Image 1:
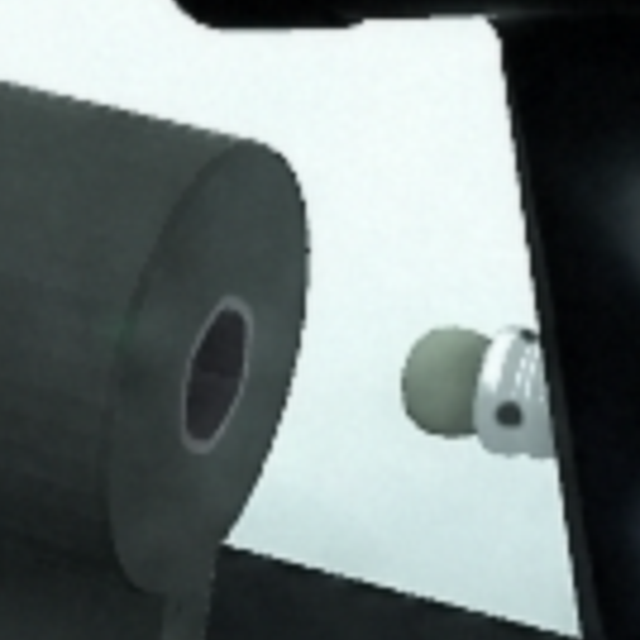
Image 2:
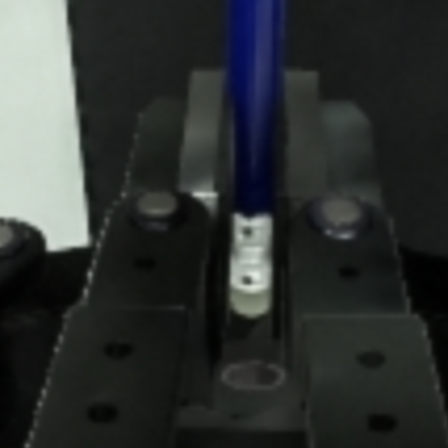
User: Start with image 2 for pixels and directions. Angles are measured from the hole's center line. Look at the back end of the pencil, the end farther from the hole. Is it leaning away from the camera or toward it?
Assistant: Toward it

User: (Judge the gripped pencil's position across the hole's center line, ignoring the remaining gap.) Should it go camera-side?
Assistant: No.

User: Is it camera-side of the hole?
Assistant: Yes.
